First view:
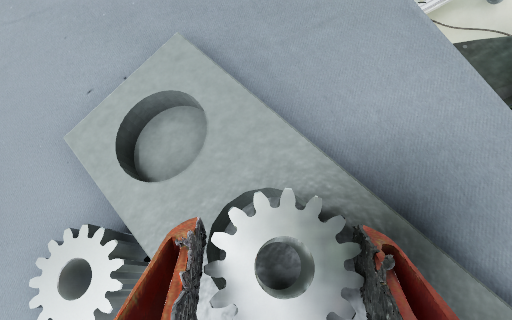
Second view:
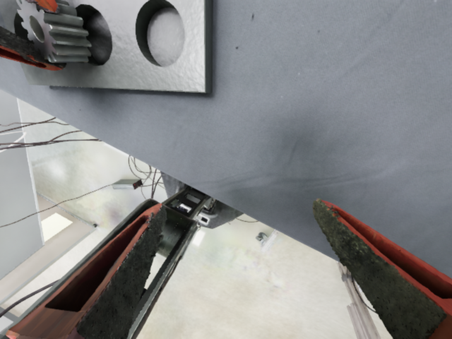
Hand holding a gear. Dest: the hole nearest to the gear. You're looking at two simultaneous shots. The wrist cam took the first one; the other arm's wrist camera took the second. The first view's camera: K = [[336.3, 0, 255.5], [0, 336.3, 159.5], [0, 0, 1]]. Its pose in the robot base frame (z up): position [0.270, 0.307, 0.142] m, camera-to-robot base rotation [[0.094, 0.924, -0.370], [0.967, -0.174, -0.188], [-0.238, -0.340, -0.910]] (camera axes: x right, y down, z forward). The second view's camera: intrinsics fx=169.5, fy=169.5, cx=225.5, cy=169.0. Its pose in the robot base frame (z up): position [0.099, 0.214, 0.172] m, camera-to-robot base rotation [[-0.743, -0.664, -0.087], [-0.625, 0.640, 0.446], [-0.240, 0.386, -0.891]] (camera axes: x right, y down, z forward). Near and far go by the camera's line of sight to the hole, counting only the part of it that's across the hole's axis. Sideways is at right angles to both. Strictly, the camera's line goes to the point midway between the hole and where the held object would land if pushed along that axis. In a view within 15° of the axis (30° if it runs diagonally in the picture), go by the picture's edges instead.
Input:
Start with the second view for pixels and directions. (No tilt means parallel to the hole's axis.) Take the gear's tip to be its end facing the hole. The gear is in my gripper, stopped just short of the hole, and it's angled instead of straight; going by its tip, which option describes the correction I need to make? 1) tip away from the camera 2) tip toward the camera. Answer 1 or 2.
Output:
1

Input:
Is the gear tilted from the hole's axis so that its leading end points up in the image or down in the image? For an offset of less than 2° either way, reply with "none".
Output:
up

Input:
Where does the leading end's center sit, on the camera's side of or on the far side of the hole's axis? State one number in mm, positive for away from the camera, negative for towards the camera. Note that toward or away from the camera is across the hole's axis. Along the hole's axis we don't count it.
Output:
8.8

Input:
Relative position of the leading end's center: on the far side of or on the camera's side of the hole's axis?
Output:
far side

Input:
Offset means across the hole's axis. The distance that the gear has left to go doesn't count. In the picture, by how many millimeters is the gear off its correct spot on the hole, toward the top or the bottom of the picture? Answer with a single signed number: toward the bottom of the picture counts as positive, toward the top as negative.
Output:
+2.1 mm

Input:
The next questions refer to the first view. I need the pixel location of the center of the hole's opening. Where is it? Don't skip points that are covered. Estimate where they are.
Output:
(264, 247)

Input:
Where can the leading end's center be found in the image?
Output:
(278, 265)

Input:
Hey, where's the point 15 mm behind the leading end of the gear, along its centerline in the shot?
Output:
(281, 266)

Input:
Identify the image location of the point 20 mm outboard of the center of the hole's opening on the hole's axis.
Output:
(250, 241)

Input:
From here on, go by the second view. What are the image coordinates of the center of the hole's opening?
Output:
(90, 36)

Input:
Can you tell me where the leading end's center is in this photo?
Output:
(74, 34)

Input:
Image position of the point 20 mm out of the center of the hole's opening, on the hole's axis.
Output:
(66, 29)

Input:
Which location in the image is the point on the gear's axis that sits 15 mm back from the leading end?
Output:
(53, 31)

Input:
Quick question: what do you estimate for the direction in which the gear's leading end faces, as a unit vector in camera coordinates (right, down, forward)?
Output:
[0.45, -0.46, 0.77]

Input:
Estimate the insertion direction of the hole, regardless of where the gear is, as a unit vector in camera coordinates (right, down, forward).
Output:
[0.24, -0.39, 0.89]

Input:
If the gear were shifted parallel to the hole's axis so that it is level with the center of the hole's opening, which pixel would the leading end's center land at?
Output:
(82, 37)

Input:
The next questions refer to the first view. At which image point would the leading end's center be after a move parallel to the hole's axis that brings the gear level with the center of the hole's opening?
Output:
(281, 266)
